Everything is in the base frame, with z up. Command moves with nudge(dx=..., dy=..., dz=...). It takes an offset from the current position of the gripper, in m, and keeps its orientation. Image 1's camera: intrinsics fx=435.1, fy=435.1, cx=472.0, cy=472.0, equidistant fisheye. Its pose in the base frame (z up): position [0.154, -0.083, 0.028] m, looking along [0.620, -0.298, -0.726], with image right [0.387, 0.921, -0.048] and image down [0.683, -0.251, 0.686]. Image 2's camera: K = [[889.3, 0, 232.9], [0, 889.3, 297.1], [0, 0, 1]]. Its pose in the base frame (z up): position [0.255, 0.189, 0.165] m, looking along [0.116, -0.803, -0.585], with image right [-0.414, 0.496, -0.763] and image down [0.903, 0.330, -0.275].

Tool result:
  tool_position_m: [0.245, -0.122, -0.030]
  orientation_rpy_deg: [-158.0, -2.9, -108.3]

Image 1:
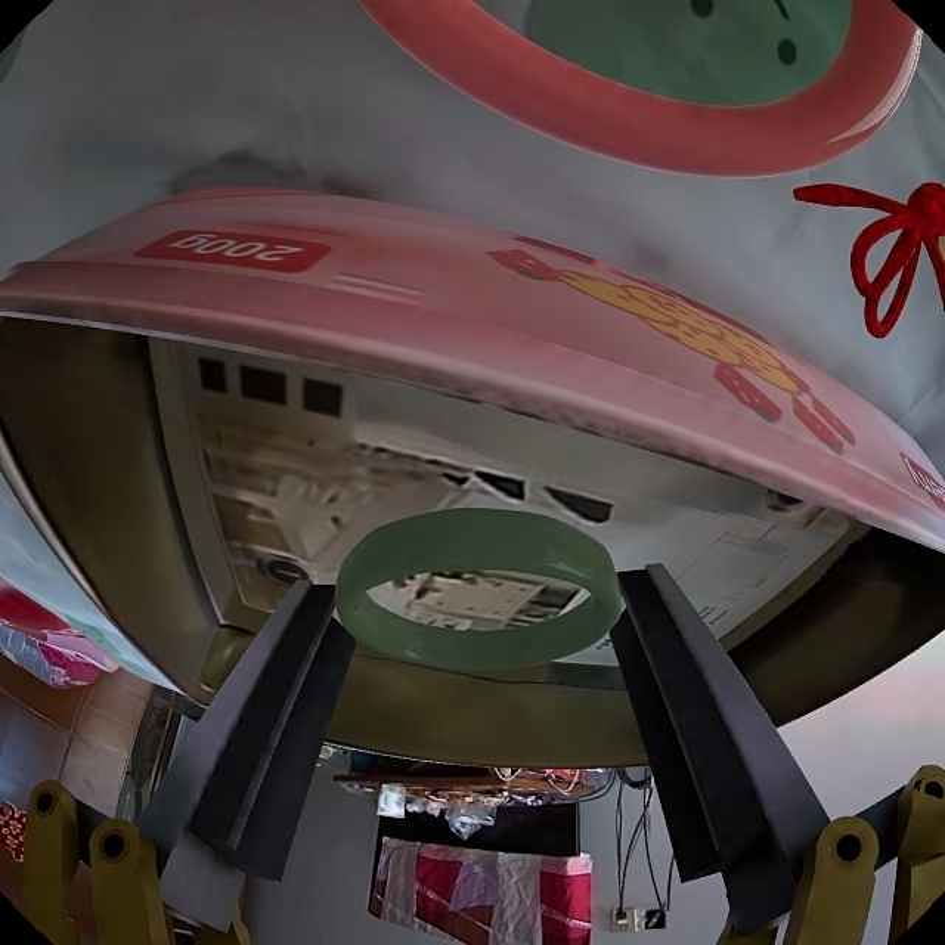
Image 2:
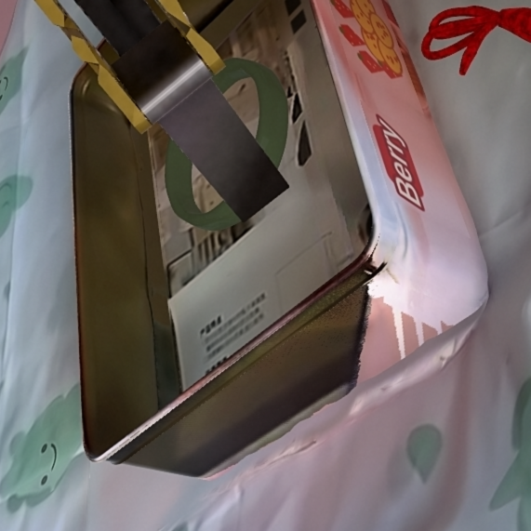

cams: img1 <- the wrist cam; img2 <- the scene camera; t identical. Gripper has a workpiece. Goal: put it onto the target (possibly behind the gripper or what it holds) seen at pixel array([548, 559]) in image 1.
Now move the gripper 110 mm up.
nudge(dx=0.000, dy=0.000, dz=0.110)

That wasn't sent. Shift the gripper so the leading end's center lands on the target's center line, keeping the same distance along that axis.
nudge(dx=0.006, dy=0.017, dz=0.000)
